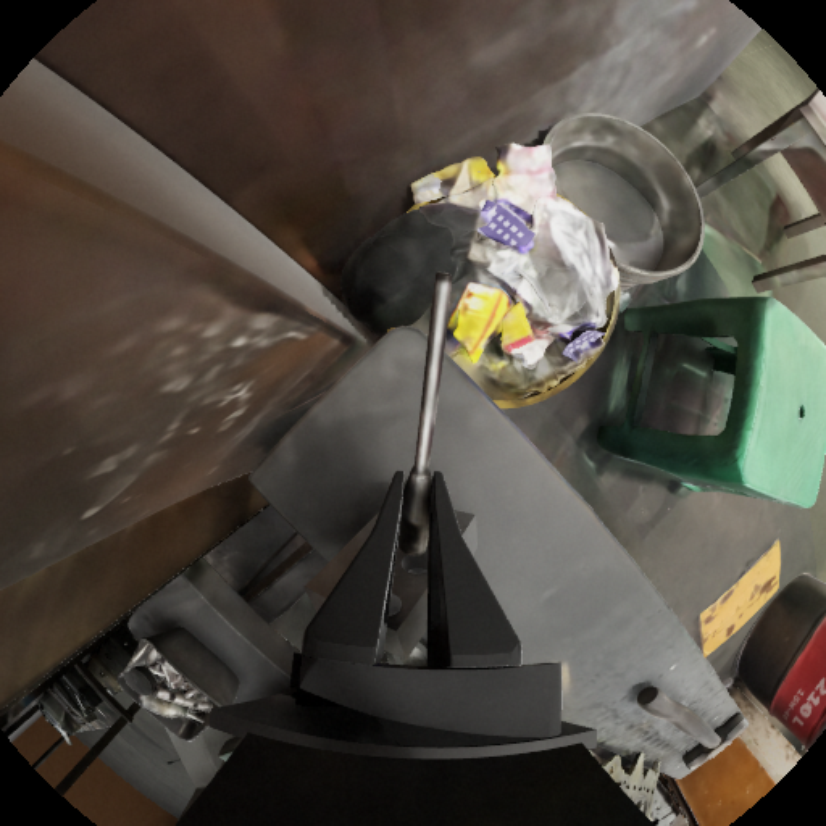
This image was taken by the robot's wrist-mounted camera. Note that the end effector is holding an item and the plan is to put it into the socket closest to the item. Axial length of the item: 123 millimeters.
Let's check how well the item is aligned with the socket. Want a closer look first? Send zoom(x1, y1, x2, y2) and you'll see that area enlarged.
zoom(310, 420, 490, 600)
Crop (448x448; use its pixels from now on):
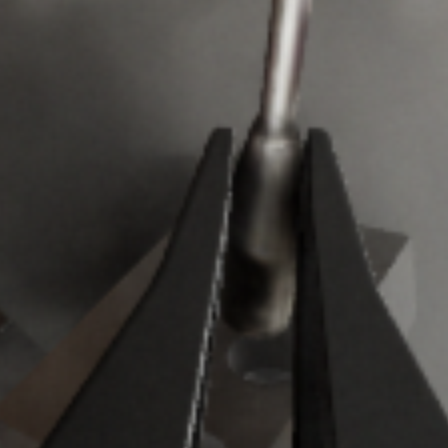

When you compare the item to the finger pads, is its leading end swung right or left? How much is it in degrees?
Left, 1 deg

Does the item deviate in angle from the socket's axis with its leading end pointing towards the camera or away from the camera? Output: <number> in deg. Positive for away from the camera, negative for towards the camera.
9

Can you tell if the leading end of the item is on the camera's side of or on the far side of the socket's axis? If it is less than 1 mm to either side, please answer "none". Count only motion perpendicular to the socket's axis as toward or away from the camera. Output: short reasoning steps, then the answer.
Leading end at [252, 312], socket at [264, 357]
Gap along the axis ≈ 9.1 mm
Pushed straight in, it lands at [258, 344]
Its miss has a component of 13.8 px away from the camera
Scale that way ≈ 3.52 px/mm
Offset = 13.8 / 3.52 = 3.9 mm
So: Far side

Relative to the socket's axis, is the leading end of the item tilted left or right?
Left

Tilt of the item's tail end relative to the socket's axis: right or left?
Right

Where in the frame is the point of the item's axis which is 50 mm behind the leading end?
[278, 114]

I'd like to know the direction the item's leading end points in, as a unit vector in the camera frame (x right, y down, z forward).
[-0.09, 0.86, 0.50]

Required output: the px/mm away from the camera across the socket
3.6

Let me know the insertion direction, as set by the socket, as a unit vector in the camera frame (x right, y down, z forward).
[0.13, 0.91, 0.38]

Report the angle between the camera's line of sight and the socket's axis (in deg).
44 deg

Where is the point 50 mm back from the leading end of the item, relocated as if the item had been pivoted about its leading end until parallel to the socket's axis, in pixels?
[211, 93]

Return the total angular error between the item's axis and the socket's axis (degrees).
15 deg
